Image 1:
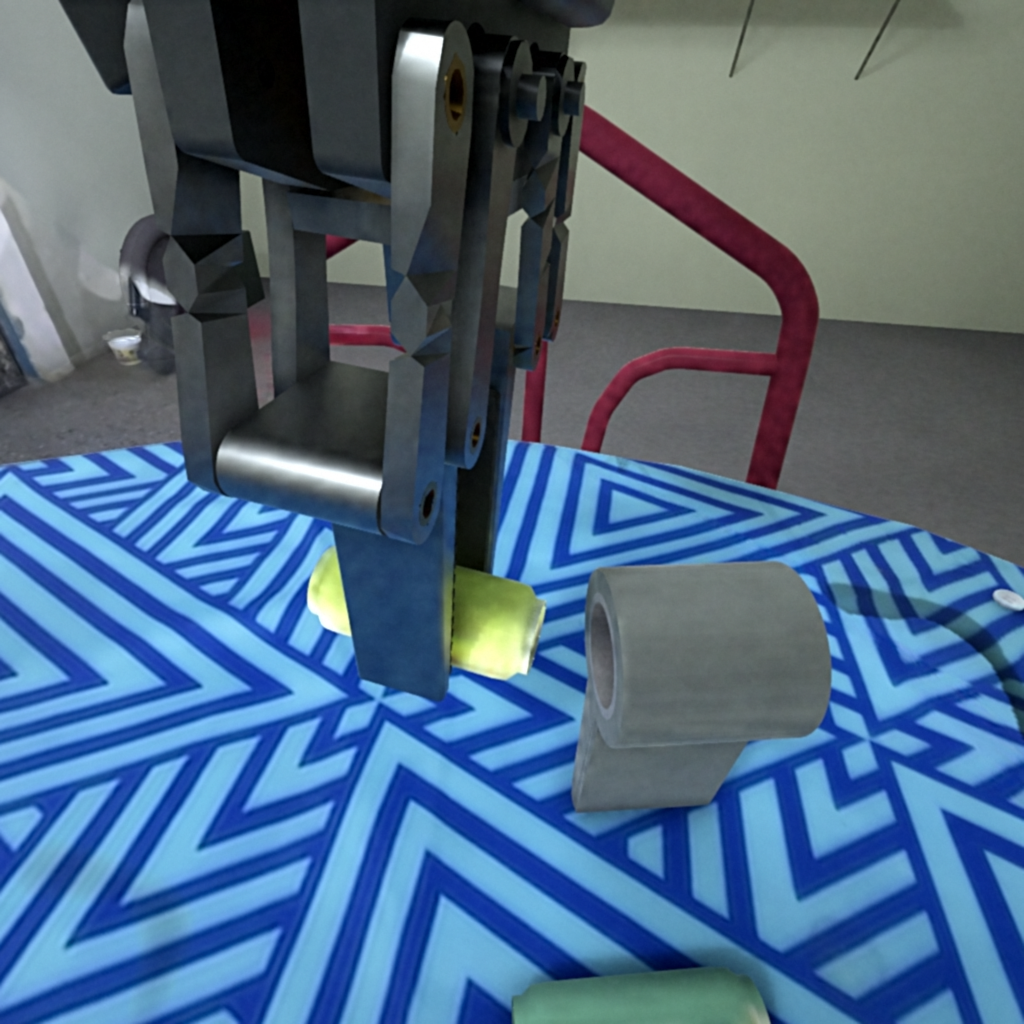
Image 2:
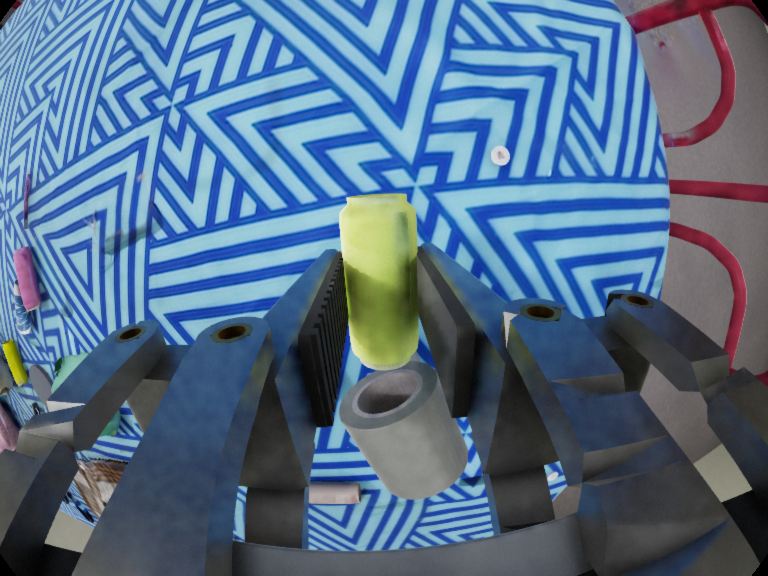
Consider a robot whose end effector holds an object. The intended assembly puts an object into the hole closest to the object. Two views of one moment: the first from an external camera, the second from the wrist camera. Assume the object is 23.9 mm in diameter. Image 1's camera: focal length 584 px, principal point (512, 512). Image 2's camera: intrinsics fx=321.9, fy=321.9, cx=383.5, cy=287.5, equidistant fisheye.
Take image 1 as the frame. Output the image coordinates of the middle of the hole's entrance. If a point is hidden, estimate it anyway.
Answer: (601, 654)
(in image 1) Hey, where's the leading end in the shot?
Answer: (536, 637)
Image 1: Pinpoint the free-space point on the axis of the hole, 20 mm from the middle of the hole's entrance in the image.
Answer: (517, 658)
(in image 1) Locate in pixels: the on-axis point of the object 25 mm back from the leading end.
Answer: (439, 610)
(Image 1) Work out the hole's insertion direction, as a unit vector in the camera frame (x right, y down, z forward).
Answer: [1.00, -0.03, 0.07]
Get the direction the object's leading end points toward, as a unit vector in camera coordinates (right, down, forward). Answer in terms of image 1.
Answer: [0.96, 0.23, -0.17]
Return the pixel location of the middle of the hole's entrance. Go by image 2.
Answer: (386, 392)
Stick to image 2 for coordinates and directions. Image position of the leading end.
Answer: (385, 356)
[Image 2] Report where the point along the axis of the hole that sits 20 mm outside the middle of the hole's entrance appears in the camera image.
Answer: (365, 349)
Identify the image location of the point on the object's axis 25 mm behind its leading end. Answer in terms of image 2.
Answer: (381, 291)
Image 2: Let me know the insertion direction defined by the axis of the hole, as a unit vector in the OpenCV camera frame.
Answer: [0.39, 0.89, 0.25]
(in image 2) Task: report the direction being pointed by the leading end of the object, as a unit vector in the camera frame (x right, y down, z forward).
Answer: [0.05, 0.94, 0.33]
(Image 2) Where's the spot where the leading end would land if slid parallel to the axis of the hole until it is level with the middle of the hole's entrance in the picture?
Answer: (400, 387)
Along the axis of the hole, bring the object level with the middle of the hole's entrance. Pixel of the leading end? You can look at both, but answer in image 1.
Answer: (596, 634)
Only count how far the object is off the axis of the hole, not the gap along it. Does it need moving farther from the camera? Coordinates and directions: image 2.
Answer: Yes.
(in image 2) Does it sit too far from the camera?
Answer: No.
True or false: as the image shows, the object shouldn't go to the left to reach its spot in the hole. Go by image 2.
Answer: False
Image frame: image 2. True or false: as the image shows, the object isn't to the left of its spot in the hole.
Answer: True
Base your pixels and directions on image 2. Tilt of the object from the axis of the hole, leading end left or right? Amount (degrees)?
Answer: 18 degrees left
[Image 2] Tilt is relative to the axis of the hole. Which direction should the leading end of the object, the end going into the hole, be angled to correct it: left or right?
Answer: right
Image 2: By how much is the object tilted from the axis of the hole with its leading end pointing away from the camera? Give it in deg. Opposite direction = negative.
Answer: 8
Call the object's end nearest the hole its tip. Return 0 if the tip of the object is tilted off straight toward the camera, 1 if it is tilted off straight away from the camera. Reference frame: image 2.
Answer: 1
